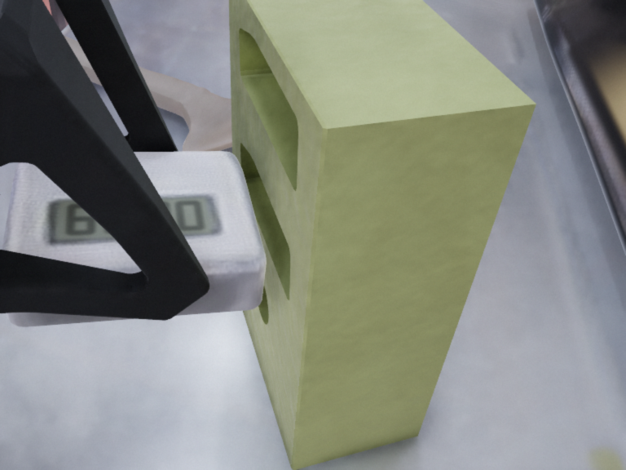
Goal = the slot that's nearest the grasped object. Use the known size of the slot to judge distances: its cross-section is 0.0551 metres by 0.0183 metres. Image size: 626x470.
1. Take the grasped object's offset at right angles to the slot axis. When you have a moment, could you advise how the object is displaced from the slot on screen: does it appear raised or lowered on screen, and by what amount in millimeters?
Lowered, 2 mm

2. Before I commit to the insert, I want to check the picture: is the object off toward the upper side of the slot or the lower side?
It's off toward the lower side in the picture.

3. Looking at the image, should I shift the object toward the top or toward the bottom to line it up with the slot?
Shift it toward the top of the image.

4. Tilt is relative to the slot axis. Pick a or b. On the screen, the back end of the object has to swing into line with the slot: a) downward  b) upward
a

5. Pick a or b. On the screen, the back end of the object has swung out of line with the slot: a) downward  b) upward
b
